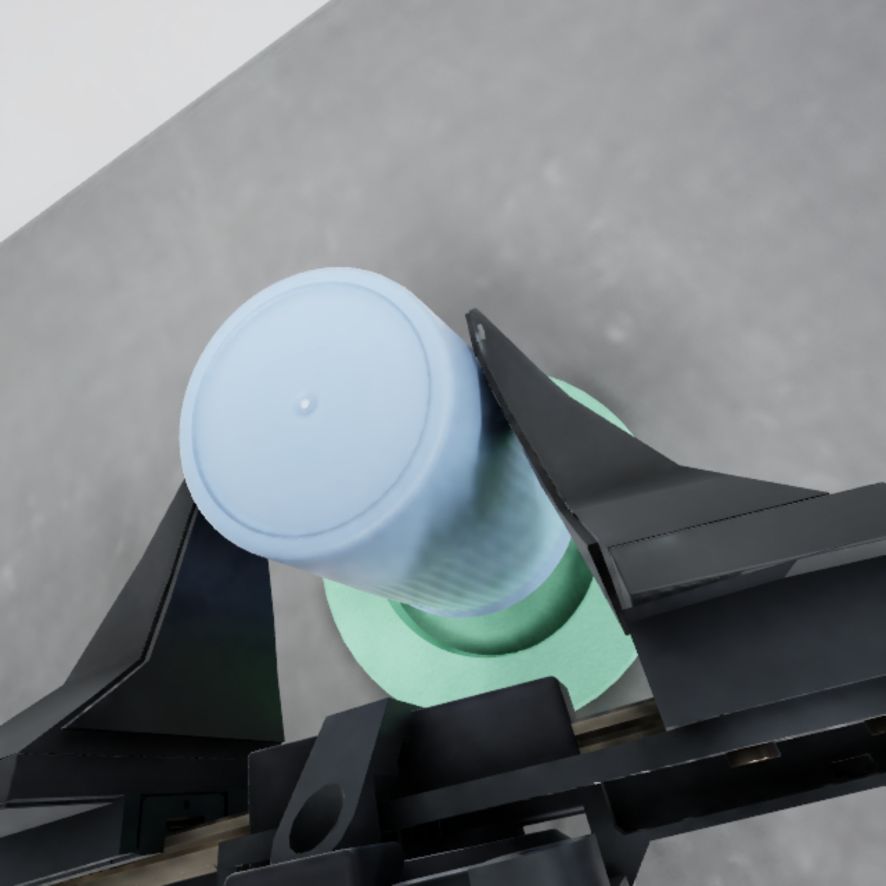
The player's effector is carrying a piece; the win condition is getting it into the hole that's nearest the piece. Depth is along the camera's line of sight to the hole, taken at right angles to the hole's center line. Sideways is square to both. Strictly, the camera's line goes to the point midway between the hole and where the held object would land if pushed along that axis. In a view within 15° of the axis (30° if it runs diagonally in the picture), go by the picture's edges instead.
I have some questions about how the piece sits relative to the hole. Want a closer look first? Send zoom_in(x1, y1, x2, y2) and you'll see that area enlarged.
zoom_in(220, 300, 680, 760)
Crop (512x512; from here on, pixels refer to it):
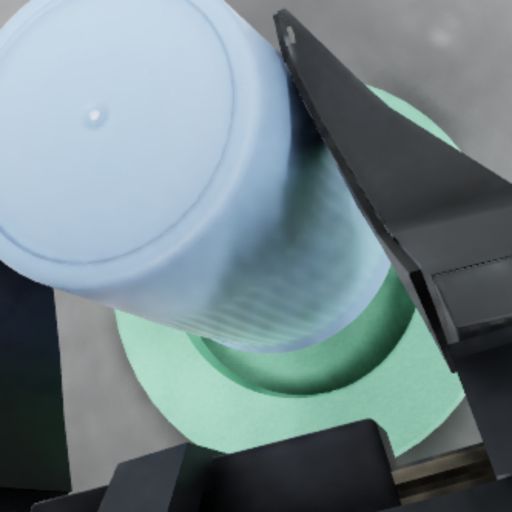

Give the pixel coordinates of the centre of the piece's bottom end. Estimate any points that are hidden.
x=267, y=218

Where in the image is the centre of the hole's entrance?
x=288, y=260

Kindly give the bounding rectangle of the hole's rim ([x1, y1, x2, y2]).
[170, 136, 422, 397]

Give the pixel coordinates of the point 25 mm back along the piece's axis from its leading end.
x=243, y=204

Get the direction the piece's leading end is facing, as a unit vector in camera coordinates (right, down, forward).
[0.30, 0.26, 0.92]

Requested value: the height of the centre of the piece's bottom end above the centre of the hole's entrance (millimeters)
11.0

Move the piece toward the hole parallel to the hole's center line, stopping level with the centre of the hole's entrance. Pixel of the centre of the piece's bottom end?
x=275, y=224

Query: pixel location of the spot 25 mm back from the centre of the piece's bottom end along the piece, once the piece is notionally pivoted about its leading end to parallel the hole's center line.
x=243, y=204

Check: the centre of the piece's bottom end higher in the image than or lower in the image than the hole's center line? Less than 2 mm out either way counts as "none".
higher

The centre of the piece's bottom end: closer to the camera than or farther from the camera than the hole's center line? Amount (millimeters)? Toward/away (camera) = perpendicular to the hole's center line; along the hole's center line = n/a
9.8 mm farther

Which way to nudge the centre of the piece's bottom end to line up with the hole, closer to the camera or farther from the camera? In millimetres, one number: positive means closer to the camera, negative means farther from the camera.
9.8
